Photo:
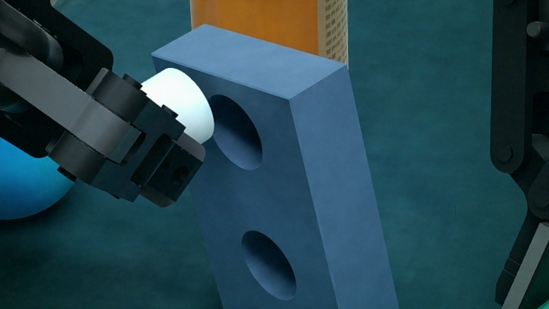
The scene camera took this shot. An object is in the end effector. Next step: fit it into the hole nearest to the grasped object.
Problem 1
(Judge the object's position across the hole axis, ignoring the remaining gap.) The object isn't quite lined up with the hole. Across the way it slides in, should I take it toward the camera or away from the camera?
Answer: toward

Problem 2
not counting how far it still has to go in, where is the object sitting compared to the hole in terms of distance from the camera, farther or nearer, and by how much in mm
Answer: farther, 4.4 mm

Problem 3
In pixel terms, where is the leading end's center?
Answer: (187, 104)

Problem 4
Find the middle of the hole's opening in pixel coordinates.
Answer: (233, 132)

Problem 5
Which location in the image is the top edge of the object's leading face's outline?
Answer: (165, 69)

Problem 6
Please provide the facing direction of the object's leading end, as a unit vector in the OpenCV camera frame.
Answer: [0.72, -0.49, 0.49]

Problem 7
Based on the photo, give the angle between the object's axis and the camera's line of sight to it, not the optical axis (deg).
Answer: 62

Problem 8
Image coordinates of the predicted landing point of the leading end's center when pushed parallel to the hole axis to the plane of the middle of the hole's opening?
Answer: (203, 94)

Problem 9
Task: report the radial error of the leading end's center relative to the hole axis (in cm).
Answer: 1.54
